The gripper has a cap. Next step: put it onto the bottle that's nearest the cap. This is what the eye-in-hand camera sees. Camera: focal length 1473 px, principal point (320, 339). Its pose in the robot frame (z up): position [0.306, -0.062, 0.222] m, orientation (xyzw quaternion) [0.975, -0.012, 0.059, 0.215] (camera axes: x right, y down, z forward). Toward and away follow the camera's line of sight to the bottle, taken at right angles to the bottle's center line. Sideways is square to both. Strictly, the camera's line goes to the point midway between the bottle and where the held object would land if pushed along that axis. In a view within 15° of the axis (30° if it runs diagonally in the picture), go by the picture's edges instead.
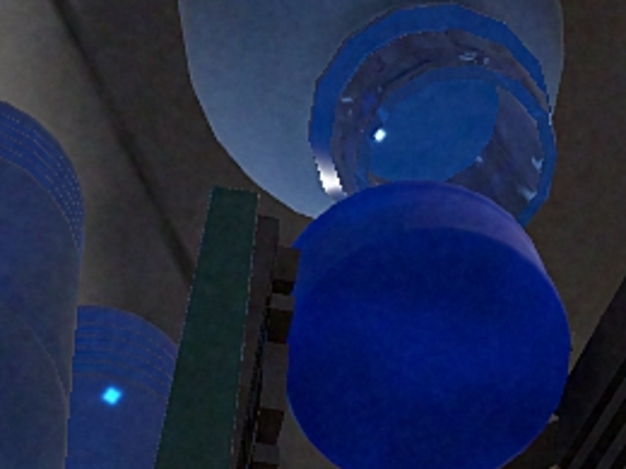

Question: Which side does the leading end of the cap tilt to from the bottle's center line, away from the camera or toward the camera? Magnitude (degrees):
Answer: Toward, 0.6°
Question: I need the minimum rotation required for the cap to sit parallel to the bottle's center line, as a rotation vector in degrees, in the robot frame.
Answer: [-1, 1, 0]
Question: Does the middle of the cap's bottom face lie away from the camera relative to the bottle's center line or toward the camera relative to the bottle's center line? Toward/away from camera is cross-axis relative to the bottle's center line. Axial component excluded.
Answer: Away
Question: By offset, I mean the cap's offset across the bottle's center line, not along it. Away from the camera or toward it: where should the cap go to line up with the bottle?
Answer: Toward it
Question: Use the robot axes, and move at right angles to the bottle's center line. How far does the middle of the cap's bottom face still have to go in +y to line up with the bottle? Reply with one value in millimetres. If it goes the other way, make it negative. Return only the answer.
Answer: 7.4
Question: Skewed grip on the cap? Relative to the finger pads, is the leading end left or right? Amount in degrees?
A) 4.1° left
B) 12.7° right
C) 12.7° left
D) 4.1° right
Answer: A
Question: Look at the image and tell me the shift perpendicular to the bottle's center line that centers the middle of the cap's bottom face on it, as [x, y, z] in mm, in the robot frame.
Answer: [10.2, 7.4, 0.0]
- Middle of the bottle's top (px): (457, 165)
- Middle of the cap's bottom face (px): (408, 312)
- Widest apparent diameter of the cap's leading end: 281 px
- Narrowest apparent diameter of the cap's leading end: 249 px
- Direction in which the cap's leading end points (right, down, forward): [-0.11, -0.44, 0.89]
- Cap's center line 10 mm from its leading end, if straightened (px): (426, 353)
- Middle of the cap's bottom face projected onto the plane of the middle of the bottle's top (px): (371, 226)
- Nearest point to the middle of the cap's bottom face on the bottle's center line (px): (508, 242)
